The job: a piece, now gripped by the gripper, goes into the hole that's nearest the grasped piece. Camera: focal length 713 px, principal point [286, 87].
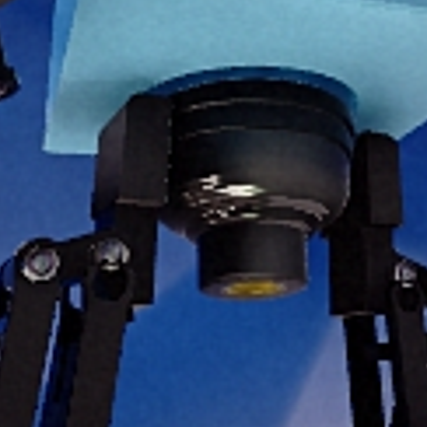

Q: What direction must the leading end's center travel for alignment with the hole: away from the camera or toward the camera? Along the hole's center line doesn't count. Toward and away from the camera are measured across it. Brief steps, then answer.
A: Leading end at [247, 126], hole at [246, 113]
Gap along the axis ≈ 1.7 mm
Pushed straight in, it lands at [247, 118]
Its miss has a component of 5.2 px away from the camera
Scale that way ≈ 1.84 px/mm
Offset = 5.2 / 1.84 = 2.8 mm
Answer: Toward
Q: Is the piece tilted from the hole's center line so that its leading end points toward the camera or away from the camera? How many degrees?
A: 5° away
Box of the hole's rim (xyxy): [131, 66, 358, 148]
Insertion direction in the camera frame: [-0.06, -0.92, 0.39]
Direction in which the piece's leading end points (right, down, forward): [-0.06, -0.88, 0.46]
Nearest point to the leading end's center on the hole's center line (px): [247, 121]
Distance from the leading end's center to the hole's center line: 2.8 mm
